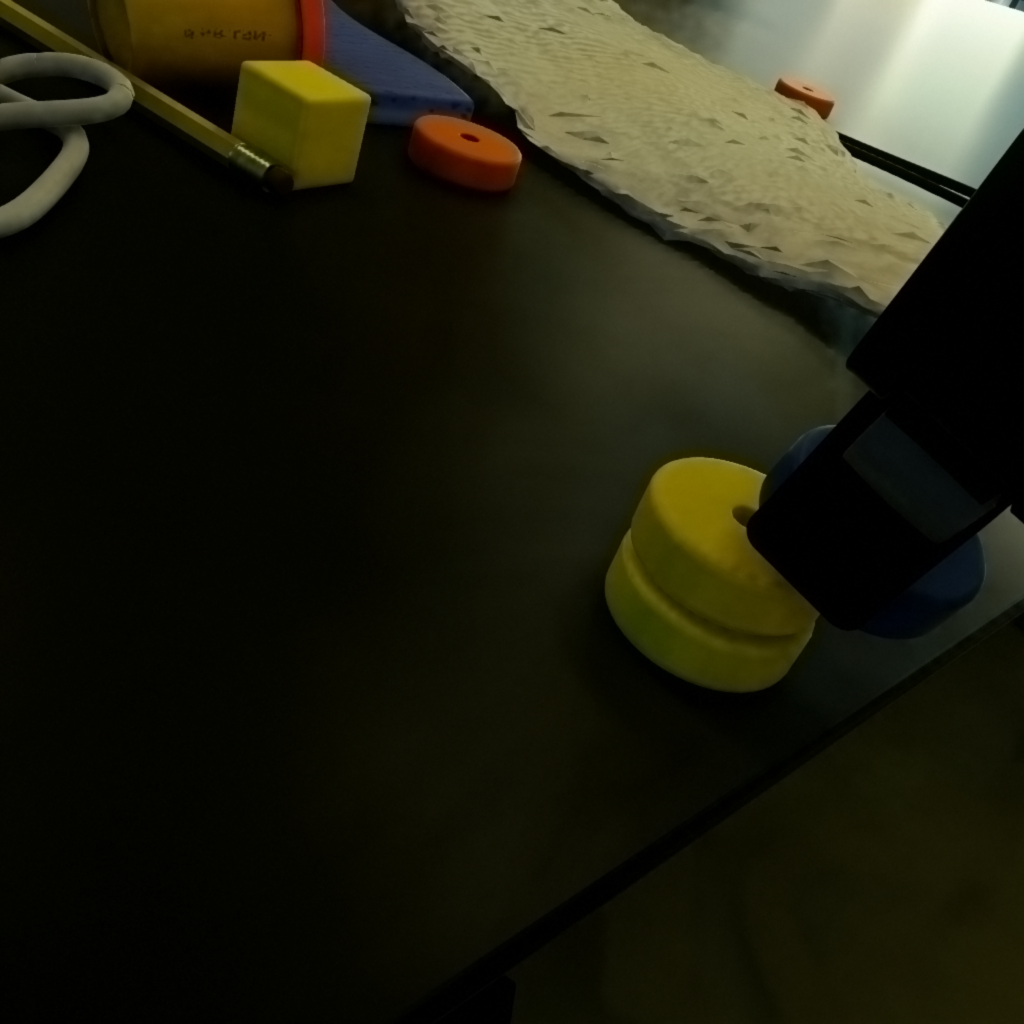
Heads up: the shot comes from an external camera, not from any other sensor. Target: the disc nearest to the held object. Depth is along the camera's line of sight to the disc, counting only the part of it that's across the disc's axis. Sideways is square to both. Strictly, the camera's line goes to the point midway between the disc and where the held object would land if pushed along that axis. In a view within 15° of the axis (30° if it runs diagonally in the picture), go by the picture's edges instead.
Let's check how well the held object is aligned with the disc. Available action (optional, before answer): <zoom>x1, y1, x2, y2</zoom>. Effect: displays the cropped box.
<zoom>464, 360, 1024, 920</zoom>
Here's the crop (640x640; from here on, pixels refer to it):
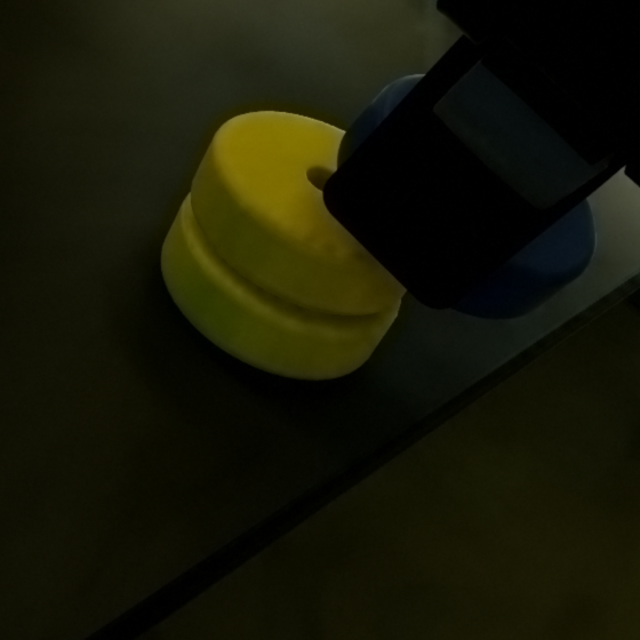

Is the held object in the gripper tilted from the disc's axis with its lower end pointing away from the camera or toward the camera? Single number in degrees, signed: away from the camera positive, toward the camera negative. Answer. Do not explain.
7

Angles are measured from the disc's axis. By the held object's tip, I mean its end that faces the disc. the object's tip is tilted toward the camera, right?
no

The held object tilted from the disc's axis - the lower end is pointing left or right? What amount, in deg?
Left, 11°

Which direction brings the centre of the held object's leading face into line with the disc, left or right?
Left

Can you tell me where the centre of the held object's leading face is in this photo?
[441, 214]

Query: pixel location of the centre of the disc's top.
[327, 180]

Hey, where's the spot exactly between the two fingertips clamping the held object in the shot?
[440, 194]

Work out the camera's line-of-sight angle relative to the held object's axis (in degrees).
56°

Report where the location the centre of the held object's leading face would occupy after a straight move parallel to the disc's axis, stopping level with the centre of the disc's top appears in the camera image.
[427, 236]
